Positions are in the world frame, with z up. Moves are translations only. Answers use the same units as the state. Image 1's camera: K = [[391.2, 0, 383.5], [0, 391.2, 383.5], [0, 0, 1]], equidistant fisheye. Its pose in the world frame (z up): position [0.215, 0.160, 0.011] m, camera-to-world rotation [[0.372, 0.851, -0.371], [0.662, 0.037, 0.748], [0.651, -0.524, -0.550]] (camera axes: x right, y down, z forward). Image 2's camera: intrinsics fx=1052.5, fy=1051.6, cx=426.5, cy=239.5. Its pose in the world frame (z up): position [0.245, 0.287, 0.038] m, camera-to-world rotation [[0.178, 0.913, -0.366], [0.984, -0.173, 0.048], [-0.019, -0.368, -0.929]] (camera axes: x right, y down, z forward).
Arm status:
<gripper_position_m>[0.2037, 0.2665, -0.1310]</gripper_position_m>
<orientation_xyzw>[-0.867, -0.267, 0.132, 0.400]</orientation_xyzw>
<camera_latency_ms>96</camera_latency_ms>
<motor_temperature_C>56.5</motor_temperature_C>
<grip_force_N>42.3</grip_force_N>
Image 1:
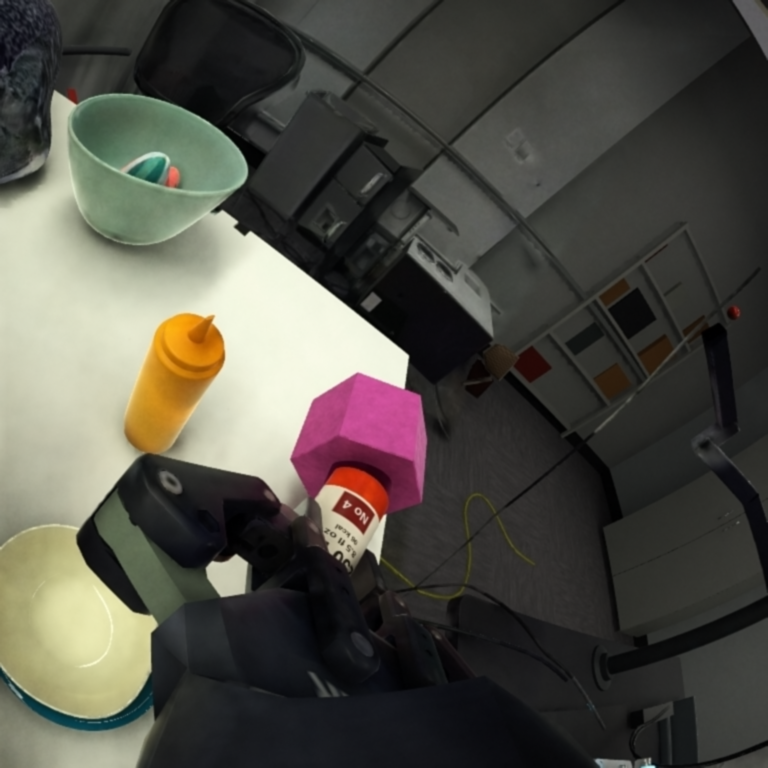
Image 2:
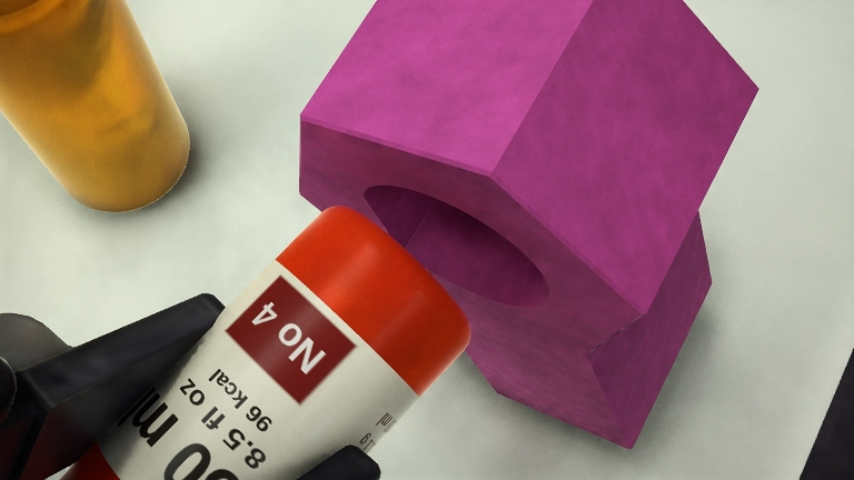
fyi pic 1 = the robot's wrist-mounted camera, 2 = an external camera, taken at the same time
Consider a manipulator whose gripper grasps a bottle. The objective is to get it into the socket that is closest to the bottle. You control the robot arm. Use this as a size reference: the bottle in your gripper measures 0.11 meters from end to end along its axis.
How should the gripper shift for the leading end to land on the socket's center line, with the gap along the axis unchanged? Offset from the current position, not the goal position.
[0.0022, 0.0027, -0.0094]
